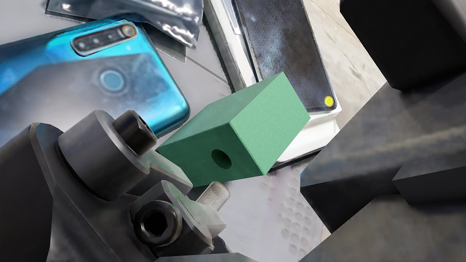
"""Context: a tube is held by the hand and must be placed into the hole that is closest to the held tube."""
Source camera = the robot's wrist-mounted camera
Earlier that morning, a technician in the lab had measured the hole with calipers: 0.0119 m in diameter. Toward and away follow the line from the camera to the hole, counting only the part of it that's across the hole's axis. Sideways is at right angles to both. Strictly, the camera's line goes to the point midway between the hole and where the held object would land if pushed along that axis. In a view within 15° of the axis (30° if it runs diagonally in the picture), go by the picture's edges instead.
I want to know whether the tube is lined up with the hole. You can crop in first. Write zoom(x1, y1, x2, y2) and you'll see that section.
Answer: zoom(190, 110, 290, 210)
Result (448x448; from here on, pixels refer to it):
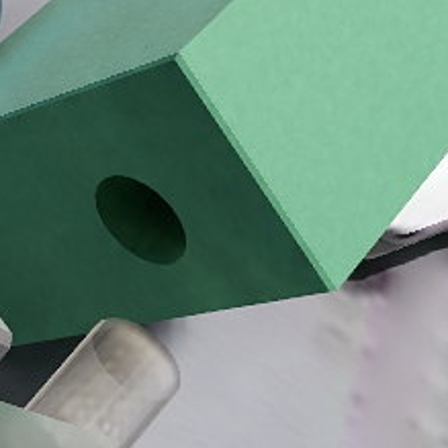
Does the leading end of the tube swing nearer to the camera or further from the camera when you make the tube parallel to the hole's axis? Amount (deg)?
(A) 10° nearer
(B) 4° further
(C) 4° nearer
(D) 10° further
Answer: C
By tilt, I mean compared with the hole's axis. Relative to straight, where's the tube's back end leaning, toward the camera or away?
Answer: It's leaning toward the camera.
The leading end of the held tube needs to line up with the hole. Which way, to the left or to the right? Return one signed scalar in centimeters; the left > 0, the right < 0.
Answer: 0.96
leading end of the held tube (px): (136, 359)
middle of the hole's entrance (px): (140, 220)
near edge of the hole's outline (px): (161, 196)
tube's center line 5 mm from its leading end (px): (109, 391)
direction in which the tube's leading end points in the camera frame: [0.51, -0.53, 0.67]
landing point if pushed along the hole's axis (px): (207, 278)
